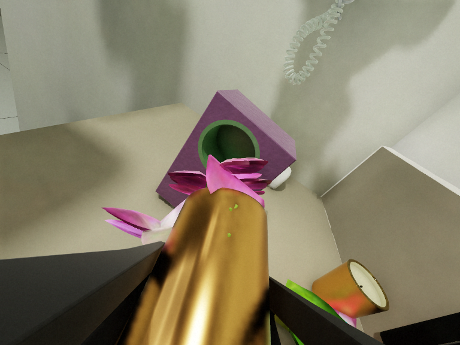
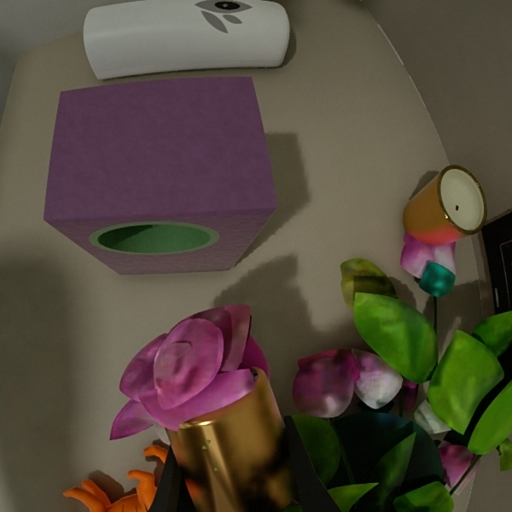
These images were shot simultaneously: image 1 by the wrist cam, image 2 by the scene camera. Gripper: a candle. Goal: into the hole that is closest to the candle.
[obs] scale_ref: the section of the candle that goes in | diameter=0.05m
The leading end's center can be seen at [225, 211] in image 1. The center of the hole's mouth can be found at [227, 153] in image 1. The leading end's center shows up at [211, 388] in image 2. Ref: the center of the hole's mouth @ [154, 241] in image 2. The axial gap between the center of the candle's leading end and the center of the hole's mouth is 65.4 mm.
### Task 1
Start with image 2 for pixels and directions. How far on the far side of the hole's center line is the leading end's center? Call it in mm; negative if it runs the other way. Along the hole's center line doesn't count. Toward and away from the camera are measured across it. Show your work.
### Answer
Image 2: leading end at [211, 388], hole at [154, 241]
Image 1: leading end at [225, 211], hole at [227, 153]
Let g be the gap along the axis, d the offset away from image 2's camera, and s the offset to the right in image 2
s ≈ 22.7 mm
In image 2 it looks 62.0 mm out along the axis: 0.97 g + 0.25 d - 0.02 s = 62.0
In image 1 it looks 24.6 mm out along the axis: 0.45 g + 0.89 d - 0.05 s = 24.6
Solving: g = 65.5 mm, d = -4.2 mm
Answer: -4.2

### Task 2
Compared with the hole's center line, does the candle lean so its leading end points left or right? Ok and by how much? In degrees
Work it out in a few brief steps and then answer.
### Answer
Leading end at [211, 388]
50 mm back along its center line: [241, 472]
If it were straight, that would be at [210, 490]
The difference has a component of 33.0 px right
At about 2.21 px/mm, that's 33.0 / 2.21 = 14.9 mm
Its tail end leans asin(14.9 / 50) = 17° that way, so its leading end points left
Answer: Left, 17°

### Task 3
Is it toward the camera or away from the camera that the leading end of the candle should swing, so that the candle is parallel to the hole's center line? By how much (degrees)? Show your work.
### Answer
If it were straight, the candle would be seen about 102° from end-on
It's seen about 114° from end-on
Its tail end leans 114 - 102 = 12° away from the camera, so its leading end points toward the camera
Answer: Away, 12°
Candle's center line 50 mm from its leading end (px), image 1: [201, 323]
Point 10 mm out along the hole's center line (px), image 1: [223, 156]
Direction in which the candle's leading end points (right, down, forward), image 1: [0.17, -0.71, 0.69]
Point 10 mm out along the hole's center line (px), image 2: [154, 263]
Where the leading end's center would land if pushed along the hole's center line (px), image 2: [205, 236]
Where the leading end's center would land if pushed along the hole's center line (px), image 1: [248, 166]

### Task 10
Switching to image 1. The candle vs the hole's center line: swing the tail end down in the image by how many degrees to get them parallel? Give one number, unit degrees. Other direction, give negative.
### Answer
-20

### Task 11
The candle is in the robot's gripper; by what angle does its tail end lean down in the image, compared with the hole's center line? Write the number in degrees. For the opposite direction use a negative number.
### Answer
20
